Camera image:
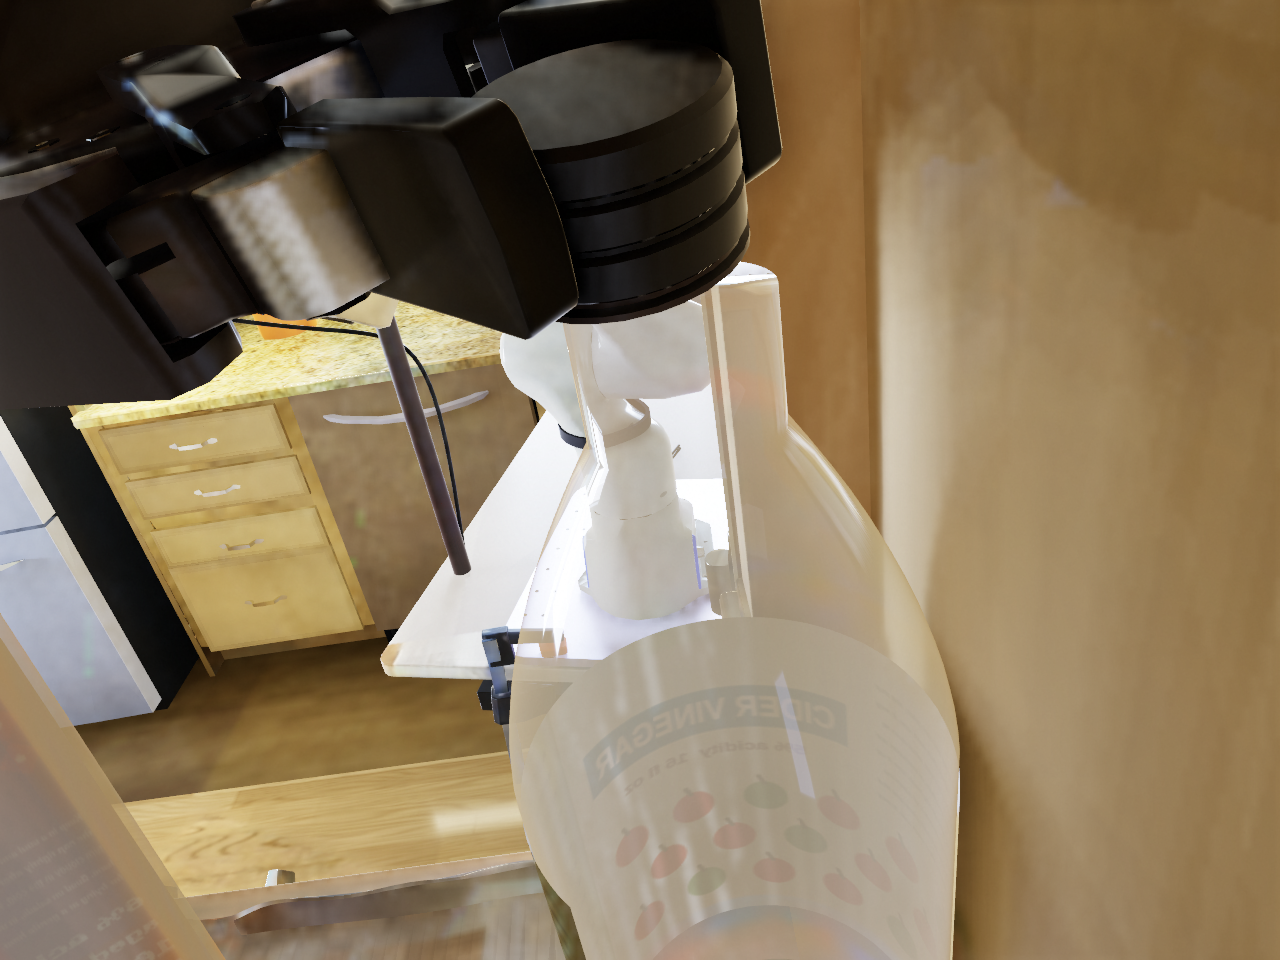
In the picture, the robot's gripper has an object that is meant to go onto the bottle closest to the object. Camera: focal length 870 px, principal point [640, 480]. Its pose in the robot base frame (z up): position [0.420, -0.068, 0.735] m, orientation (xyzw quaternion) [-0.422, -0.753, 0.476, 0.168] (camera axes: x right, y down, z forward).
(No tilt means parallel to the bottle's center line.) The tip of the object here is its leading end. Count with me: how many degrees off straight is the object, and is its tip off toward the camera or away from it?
14 degrees, away from the camera.
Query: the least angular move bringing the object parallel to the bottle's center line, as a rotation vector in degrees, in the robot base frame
[6, -12, 0]
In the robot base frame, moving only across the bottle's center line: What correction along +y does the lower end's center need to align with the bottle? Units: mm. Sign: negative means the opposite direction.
6.6
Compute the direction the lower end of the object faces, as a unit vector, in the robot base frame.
[-0.21, -0.11, -0.97]
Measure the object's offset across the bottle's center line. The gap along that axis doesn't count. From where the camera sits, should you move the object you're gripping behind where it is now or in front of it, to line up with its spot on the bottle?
In front
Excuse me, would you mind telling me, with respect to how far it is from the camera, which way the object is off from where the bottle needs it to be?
Too far from the camera
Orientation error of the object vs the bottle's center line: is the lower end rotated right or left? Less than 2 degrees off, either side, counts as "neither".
right
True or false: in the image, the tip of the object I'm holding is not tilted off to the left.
True
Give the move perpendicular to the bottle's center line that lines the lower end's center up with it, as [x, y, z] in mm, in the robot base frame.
[1.3, 6.6, 0.0]
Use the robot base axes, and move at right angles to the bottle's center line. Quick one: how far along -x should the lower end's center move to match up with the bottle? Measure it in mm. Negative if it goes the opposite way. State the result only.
-1.3
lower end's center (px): [623, 252]
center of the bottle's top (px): [668, 294]
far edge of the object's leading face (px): [615, 196]
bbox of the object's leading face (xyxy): [501, 191, 749, 325]
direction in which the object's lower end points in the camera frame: [0.18, 0.71, 0.68]
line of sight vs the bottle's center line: 72 degrees
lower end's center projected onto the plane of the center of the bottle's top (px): [629, 286]
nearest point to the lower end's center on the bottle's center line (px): [663, 258]
